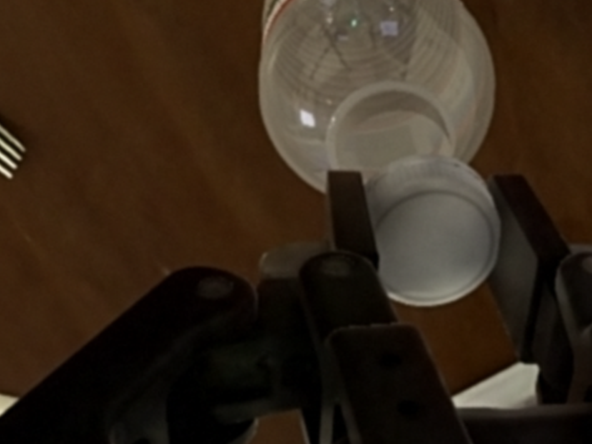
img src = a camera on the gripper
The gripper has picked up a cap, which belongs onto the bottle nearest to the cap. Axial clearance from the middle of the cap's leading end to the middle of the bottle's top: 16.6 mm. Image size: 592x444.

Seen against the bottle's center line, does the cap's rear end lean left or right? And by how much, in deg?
Right, 0.8°
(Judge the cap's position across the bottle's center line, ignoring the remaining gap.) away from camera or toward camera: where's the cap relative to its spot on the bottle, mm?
away from camera, 5.4 mm
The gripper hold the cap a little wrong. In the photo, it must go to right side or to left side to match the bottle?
Left side
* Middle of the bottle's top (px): (396, 163)
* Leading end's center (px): (423, 218)
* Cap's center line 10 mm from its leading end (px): (430, 243)
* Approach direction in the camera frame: [-0.02, -0.47, 0.88]
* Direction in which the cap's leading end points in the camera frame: [-0.03, -0.45, 0.89]
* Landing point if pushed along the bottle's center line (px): (412, 182)
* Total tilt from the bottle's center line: 1.5°
